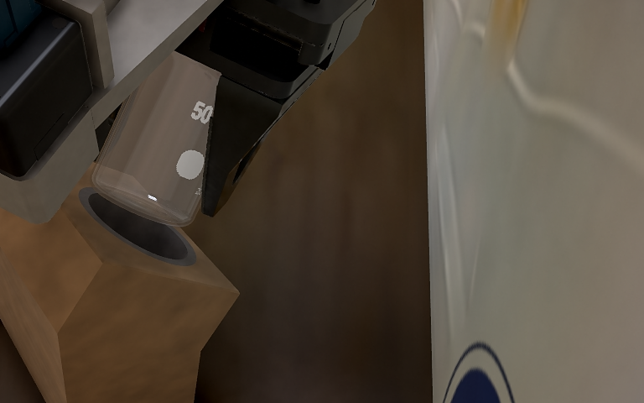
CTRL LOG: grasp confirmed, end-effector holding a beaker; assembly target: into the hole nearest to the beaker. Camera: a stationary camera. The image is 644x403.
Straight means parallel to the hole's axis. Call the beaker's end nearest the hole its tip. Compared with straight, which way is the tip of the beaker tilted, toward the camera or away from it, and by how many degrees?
Toward the camera, 7°

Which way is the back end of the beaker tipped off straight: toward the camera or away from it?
The back end is tipped away from the camera.

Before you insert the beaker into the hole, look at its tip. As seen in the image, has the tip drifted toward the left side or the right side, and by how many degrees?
The right side, 8 degrees

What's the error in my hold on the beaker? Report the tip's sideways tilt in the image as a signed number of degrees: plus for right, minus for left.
8°
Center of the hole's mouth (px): [139, 225]
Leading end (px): [138, 207]
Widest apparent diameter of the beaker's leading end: 106 px
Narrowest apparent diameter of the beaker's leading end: 16 px
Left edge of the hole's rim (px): [89, 195]
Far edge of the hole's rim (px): [147, 212]
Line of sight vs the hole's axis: 73°
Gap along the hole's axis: 5.7 mm
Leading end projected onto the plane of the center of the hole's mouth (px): [130, 219]
